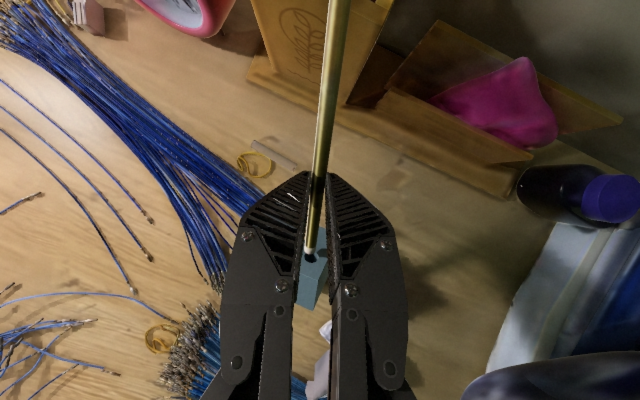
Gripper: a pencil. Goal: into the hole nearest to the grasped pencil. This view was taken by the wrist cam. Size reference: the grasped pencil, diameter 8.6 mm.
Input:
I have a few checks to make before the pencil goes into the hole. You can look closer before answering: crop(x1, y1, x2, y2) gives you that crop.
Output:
crop(270, 180, 370, 280)
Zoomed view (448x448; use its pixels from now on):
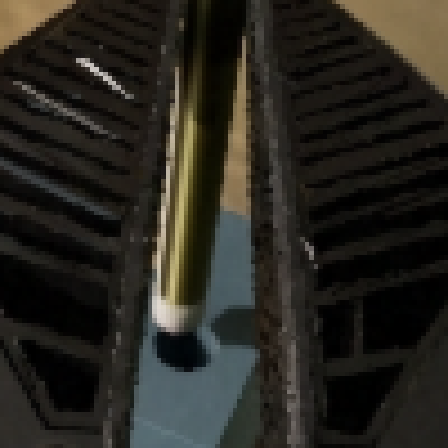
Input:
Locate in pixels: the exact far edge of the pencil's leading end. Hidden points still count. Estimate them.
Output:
(180, 297)
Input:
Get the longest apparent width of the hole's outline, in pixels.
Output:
64 px
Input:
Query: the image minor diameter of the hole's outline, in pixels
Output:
52 px
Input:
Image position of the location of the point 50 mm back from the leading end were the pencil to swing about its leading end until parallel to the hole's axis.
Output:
(205, 83)
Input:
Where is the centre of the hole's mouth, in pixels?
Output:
(185, 344)
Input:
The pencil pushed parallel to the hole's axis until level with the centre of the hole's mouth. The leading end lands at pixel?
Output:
(176, 335)
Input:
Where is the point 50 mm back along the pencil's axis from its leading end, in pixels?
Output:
(208, 69)
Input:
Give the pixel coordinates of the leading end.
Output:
(178, 316)
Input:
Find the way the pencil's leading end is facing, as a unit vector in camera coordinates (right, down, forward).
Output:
[-0.11, 0.81, 0.57]
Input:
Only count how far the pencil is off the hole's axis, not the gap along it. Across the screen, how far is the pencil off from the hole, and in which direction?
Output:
1.7 mm to the left
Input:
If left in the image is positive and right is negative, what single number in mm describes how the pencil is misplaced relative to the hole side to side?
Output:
+1.7 mm
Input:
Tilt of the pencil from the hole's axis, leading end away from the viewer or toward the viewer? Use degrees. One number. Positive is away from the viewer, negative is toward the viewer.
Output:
-3.6
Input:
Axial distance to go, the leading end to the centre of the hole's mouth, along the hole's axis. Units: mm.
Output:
5.0 mm
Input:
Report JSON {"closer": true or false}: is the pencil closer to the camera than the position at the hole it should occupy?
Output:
{"closer": false}
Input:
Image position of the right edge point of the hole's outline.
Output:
(217, 348)
